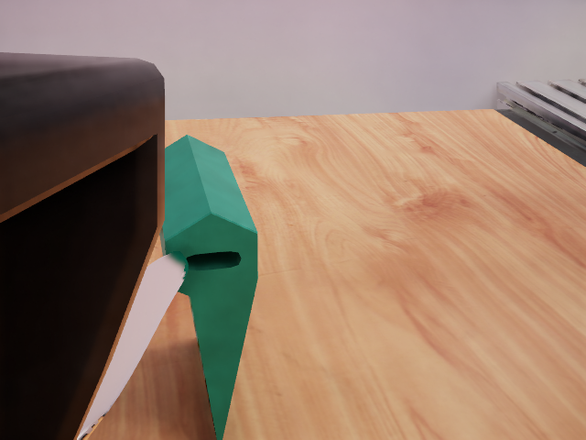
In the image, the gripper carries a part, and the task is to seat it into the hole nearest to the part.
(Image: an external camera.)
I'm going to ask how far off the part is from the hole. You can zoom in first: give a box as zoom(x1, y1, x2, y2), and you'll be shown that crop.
zoom(20, 170, 280, 430)
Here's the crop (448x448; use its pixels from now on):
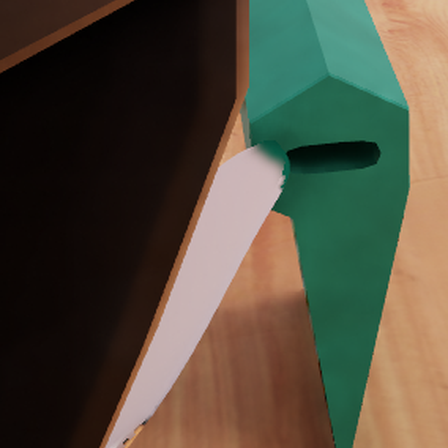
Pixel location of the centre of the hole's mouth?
[332, 157]
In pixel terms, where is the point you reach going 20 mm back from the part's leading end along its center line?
[237, 192]
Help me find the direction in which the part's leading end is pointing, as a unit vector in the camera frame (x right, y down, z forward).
[0.08, -0.29, 0.95]
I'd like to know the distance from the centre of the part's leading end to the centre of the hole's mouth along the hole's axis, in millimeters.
2
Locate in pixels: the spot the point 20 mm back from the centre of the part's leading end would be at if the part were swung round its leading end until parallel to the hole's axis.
[283, 210]
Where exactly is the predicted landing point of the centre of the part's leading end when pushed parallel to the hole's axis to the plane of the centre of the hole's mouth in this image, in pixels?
[269, 137]
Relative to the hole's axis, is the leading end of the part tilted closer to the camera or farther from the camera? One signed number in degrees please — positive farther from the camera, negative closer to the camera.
11
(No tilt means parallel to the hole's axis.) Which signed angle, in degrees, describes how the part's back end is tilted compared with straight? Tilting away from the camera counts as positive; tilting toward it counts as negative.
-11°
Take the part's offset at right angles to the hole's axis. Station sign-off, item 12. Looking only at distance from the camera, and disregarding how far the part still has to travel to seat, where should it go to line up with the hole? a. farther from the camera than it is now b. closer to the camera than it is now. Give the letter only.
a
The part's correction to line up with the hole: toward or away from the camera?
Away
